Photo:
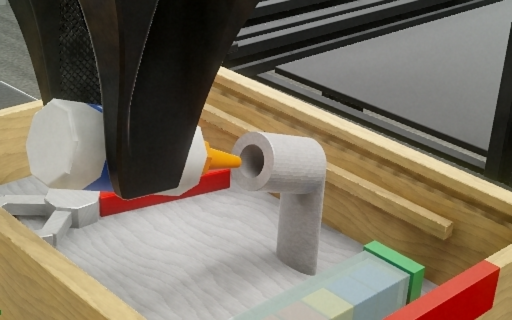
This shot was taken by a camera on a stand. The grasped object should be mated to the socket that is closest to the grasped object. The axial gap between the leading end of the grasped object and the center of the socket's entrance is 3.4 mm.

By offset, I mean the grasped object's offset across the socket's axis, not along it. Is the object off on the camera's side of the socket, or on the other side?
the other side

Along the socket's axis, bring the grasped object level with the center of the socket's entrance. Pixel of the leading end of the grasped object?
[244, 162]

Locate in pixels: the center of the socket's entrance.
[251, 161]

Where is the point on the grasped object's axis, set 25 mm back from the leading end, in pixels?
[184, 156]

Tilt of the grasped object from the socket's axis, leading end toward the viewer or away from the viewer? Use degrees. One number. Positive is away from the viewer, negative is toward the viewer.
-1

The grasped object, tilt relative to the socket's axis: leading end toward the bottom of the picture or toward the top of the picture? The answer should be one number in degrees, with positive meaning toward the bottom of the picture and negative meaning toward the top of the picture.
1

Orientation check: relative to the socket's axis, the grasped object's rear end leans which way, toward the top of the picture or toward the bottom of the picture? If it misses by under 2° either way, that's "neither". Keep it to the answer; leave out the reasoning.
neither

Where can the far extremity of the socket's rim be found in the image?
[239, 160]
